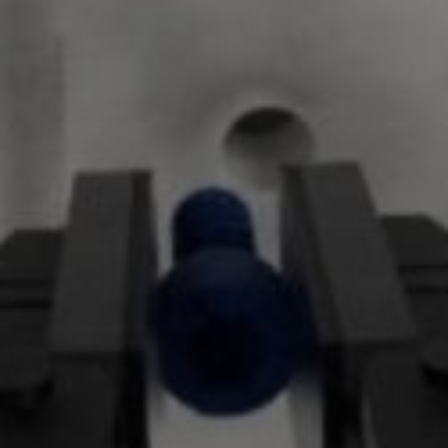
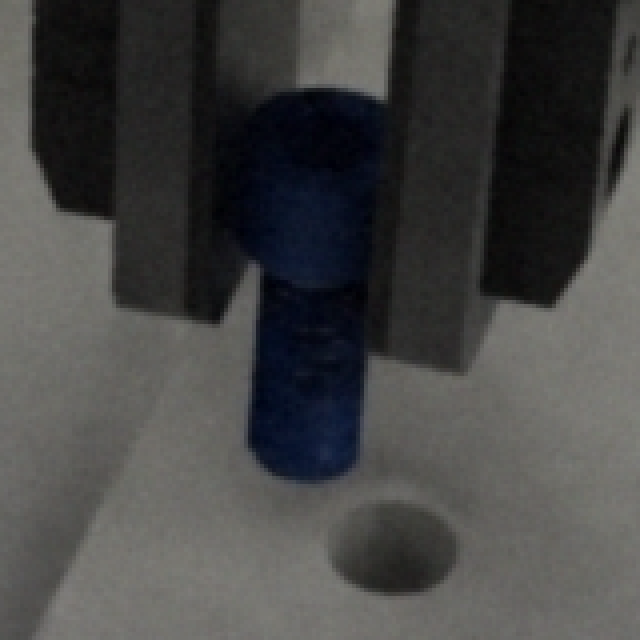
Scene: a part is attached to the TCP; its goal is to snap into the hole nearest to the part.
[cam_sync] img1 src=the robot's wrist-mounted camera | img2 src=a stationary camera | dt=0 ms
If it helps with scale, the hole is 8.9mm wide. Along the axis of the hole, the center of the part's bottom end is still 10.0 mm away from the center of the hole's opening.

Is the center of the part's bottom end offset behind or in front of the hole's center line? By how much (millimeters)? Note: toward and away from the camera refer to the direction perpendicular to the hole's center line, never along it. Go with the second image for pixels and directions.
1.3 mm in front

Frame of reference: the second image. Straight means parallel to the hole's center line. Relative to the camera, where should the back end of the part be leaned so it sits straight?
Toward the camera

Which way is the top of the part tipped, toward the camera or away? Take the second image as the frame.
away

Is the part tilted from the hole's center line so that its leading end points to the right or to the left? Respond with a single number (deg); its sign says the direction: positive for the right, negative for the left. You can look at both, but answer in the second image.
-1

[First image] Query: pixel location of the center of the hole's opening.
(268, 150)

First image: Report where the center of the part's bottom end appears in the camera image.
(211, 224)

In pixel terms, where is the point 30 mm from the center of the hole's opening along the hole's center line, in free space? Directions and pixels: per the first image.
(298, 303)

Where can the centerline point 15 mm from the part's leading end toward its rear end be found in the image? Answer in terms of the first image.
(219, 292)

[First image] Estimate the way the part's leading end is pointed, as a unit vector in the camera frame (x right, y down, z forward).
[-0.01, -0.30, 0.96]

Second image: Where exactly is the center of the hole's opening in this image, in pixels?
(392, 545)

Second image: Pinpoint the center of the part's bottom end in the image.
(302, 448)

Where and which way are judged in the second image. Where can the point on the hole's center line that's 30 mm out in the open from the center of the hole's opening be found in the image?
(420, 227)

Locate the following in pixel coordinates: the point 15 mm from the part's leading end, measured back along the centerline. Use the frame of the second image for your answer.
(317, 276)

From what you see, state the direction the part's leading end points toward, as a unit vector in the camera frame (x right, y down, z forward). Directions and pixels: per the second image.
[-0.09, 0.78, 0.63]

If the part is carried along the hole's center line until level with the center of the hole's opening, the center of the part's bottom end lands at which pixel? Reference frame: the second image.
(294, 550)

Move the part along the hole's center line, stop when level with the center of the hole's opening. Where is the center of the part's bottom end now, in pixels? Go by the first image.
(205, 178)

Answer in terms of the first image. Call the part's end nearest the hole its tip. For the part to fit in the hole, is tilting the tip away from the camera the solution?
No

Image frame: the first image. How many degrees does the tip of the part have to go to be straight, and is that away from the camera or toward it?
5°, toward the camera
